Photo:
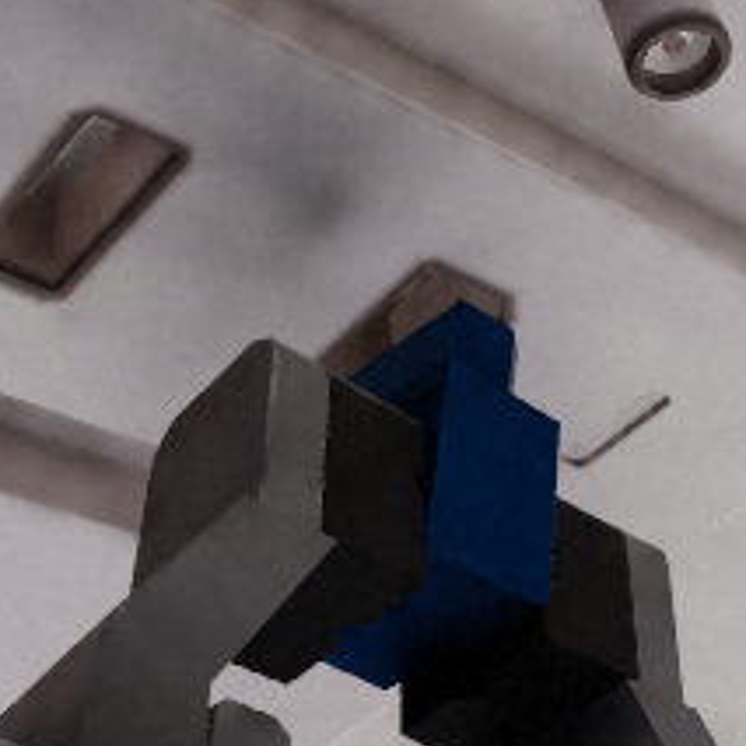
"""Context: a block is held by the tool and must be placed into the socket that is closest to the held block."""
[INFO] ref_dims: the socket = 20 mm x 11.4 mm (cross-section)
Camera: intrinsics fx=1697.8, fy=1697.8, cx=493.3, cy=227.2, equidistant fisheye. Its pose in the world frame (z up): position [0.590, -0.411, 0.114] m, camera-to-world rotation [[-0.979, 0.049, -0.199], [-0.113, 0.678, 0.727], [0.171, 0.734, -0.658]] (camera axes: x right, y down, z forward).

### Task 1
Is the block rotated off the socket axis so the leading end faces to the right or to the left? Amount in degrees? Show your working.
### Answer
Leading end at [435, 361]
20 mm back along its center line: [410, 561]
If it were straight, that would be at [473, 558]
The difference has a component of 63.2 px to the left
At about 12.66 px/mm, that's 63.2 / 12.66 = 5.0 mm
Its rear end leans asin(5.0 / 20) = 14° that way, so its leading end points to the right
So: 14° right

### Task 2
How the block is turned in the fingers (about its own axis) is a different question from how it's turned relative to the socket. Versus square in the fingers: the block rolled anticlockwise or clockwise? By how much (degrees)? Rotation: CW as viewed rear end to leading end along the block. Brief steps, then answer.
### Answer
Across its leading end, its midline runs from [399, 340] to [471, 381]
Square in the fingers, that would run from [399, 340] to [471, 381]
So it's rolled about 0°
So: 0°

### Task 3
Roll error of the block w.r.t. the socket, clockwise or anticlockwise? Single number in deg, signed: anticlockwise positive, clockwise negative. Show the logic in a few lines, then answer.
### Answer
Across its leading end, its midline runs from [399, 340] to [471, 381]
Matched to the socket, that would run from [400, 340] to [470, 381]
So it's rolled about 1° anticlockwise
So: +1

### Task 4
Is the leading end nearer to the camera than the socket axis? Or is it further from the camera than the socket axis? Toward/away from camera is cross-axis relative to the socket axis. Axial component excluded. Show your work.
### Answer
Leading end at [435, 361], socket at [409, 348]
Gap along the axis ≈ 10.9 mm
Pushed straight in, it lands at [417, 266]
Its miss has a component of 78.5 px nearer to the camera
Scale that way ≈ 6.8 px/mm
Offset = 78.5 / 6.8 = 11.5 mm
So: nearer

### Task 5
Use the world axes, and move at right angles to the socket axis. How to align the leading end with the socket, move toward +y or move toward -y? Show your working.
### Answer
Move to the right ≈ -2.1 mm, along [-0.98, -0.19, 0.00]
Move further from the camera ≈ 11.6 mm, along [-0.19, 0.98, 0.00]
y: -2.1 × -0.19 + 11.6 × 0.98 = 11.8 mm
So: +y

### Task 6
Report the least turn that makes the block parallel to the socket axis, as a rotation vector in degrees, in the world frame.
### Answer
[2, -14, 0]

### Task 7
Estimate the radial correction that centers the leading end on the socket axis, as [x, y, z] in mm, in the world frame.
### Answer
[-0.1, 11.8, 0.0]

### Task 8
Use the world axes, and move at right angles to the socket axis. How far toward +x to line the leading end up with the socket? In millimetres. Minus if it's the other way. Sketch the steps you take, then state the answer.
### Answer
Move to the right ≈ -2.1 mm, along [-0.98, -0.19, 0.00]
Move further from the camera ≈ 11.6 mm, along [-0.19, 0.98, 0.00]
x: -2.1 × -0.98 + 11.6 × -0.19 = -0.1 mm
So: -0.1

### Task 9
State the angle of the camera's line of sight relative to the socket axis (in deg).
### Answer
52

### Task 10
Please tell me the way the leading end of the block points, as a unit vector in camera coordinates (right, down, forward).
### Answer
[0.08, -0.74, 0.66]
